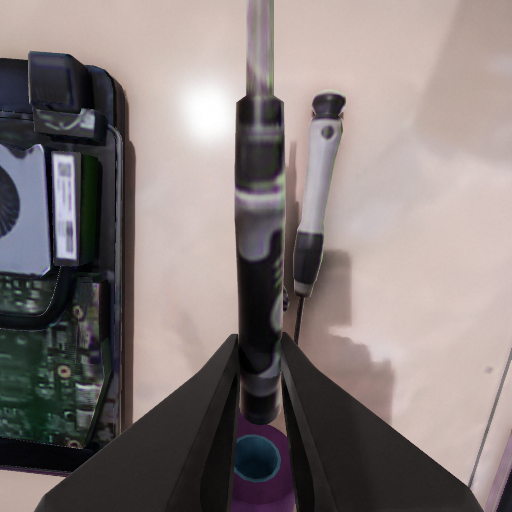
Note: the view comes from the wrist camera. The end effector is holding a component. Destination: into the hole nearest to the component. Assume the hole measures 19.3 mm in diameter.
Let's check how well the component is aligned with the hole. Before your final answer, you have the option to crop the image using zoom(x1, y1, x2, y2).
zoom(130, 202, 440, 512)
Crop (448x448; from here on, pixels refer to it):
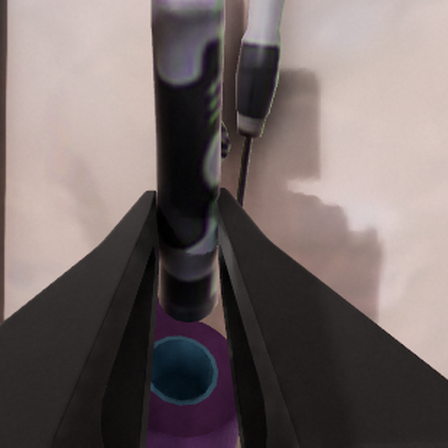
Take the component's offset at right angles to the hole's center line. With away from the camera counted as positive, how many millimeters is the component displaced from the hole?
9 mm
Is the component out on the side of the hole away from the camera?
Yes
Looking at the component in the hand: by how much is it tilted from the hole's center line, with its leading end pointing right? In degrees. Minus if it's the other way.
5
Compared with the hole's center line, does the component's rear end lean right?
no
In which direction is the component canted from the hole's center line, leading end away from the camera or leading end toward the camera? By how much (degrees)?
17° away
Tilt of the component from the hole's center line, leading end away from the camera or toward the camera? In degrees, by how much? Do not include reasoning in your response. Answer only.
17° away
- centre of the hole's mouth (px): [180, 367]
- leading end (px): [188, 295]
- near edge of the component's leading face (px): [185, 325]
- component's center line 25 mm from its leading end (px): [188, 237]
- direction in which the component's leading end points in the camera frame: [0.01, 0.89, 0.45]
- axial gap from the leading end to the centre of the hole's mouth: 17 mm
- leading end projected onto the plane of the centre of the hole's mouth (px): [182, 342]
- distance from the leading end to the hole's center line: 9 mm
